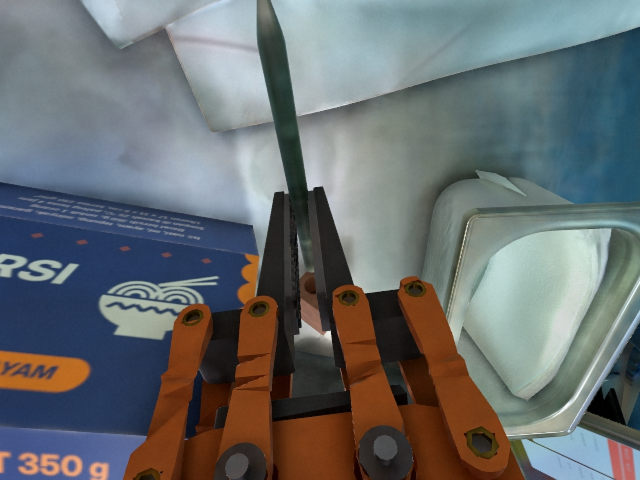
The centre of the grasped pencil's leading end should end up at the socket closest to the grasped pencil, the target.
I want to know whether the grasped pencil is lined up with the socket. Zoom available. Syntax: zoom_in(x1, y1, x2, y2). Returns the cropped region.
zoom_in(260, 220, 380, 340)
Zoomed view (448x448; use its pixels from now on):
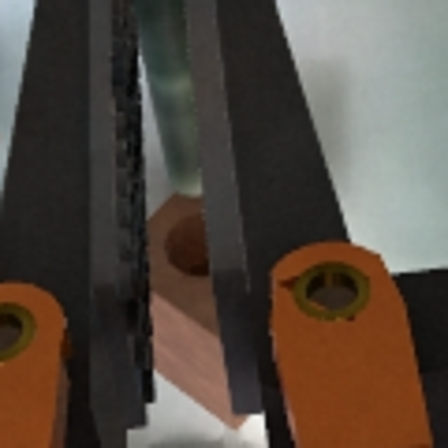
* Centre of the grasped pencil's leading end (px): [194, 176]
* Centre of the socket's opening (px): [202, 244]
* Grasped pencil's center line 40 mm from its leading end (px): [165, 12]
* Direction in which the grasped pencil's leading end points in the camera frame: [0.08, 0.59, 0.81]
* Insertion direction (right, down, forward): [0.06, 0.64, 0.76]
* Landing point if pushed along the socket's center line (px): [208, 279]
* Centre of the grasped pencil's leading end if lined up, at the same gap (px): [188, 140]
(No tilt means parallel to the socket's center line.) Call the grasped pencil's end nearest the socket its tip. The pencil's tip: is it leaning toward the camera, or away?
away
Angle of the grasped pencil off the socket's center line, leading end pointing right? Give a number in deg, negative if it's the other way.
1.4
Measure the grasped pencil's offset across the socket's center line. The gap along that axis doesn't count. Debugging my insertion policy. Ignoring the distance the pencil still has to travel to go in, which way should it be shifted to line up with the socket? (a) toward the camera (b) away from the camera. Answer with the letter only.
b
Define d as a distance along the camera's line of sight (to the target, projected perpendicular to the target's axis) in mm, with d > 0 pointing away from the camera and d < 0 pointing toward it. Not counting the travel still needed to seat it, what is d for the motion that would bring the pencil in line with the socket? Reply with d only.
7.1
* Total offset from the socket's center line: 7.1 mm
